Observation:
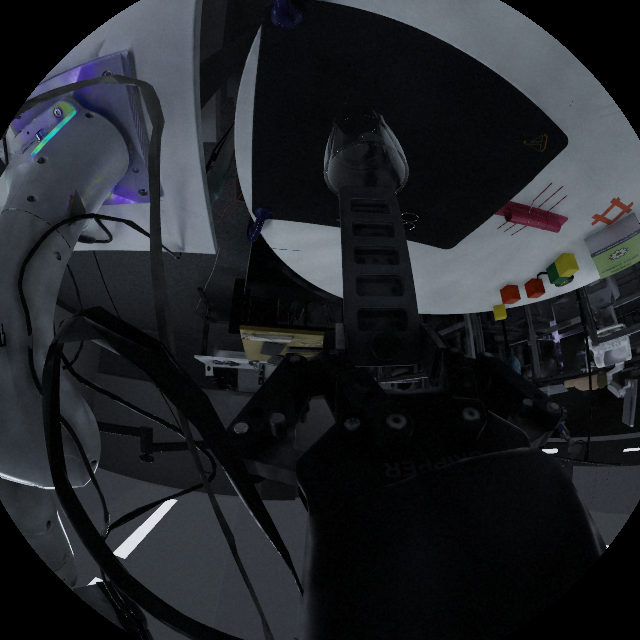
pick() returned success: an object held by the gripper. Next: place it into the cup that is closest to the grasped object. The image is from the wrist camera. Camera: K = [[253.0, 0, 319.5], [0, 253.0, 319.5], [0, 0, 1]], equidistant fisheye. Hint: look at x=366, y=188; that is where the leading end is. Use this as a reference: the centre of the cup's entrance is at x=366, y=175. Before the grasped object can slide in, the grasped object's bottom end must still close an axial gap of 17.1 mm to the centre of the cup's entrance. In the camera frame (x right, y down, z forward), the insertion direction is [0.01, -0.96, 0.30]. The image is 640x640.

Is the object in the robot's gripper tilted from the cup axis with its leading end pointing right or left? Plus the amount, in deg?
0 degrees
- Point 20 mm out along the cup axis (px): x=368, y=189
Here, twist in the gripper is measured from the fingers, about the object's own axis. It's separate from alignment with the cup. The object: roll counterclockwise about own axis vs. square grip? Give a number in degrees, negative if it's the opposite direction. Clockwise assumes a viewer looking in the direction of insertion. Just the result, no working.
-3
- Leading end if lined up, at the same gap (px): x=368, y=187
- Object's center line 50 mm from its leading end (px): x=373, y=231
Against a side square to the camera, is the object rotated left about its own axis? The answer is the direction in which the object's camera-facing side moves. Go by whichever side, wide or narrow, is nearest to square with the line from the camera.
No
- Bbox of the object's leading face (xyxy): [342, 185, 391, 191]
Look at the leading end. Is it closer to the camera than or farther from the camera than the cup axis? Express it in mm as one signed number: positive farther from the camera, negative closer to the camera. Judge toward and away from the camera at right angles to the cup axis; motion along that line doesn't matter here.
0.3
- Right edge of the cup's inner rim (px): x=405, y=171
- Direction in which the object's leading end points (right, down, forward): [0.01, -0.95, 0.31]
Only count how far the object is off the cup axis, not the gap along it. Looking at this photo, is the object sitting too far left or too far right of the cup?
It's sitting too far left.
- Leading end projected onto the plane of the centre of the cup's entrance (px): x=364, y=175
